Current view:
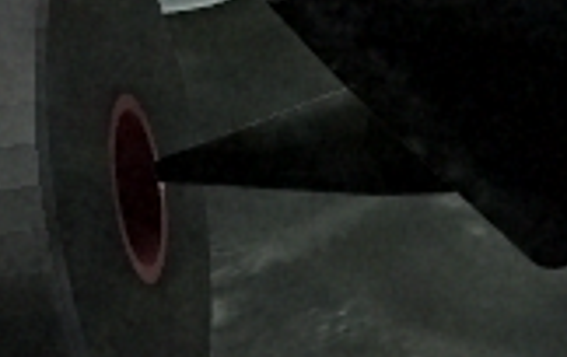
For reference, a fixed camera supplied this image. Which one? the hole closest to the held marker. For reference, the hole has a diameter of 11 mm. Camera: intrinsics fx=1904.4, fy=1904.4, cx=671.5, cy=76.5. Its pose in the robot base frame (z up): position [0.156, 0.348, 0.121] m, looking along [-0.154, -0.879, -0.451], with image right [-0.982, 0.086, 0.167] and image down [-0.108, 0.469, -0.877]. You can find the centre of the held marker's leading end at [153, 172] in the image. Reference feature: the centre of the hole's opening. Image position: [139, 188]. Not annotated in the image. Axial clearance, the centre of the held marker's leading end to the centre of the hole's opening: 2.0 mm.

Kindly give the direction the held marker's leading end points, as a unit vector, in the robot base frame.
[0.96, 0.05, -0.27]

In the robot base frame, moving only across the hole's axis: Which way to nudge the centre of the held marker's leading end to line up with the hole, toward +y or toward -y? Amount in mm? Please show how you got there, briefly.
Move toward the bottom of the picture ≈ 0.9 mm, along [-0.25, 0.49, -0.84]
Move further from the camera ≈ 3.3 mm, along [-0.14, -0.87, -0.47]
y: 0.9 × 0.49 + 3.3 × -0.87 = -2.4 mm
Final answer: 2.4 mm -y

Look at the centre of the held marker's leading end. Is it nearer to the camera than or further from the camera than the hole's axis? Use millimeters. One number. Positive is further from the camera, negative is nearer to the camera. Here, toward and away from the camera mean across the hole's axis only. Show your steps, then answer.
Leading end at [153, 172], hole at [139, 188]
Gap along the axis ≈ 2.0 mm
Pushed straight in, it lands at [124, 176]
Its miss has a component of 13.1 px nearer to the camera
Scale that way ≈ 3.93 px/mm
Offset = 13.1 / 3.93 = 3.3 mm
Final answer: -3.3

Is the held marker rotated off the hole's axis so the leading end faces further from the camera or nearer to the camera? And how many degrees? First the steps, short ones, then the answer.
Leading end at [153, 172]
10 mm back along its center line: [302, 149]
If it were straight, that would be at [301, 150]
The difference has a component of 1.3 px further from the camera
At about 2.63 px/mm, that's 1.3 / 2.63 = 0.5 mm
Its back end leans asin(0.5 / 10) = 3° that way, so its leading end points nearer to the camera
Final answer: 3 deg nearer

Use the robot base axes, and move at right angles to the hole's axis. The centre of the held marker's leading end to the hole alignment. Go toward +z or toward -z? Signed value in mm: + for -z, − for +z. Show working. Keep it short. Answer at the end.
Move toward the bottom of the picture ≈ 0.9 mm, along [-0.25, 0.49, -0.84]
Move further from the camera ≈ 3.3 mm, along [-0.14, -0.87, -0.47]
z: 0.9 × -0.84 + 3.3 × -0.47 = -2.3 mm
Final answer: 2.3

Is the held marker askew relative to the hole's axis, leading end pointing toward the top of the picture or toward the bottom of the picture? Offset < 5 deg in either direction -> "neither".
neither

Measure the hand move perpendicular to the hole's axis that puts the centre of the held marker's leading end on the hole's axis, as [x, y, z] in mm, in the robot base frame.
[-0.7, -2.4, -2.4]
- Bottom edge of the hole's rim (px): [150, 267]
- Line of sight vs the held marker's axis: 79 deg
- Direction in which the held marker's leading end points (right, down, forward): [-0.99, 0.15, -0.07]
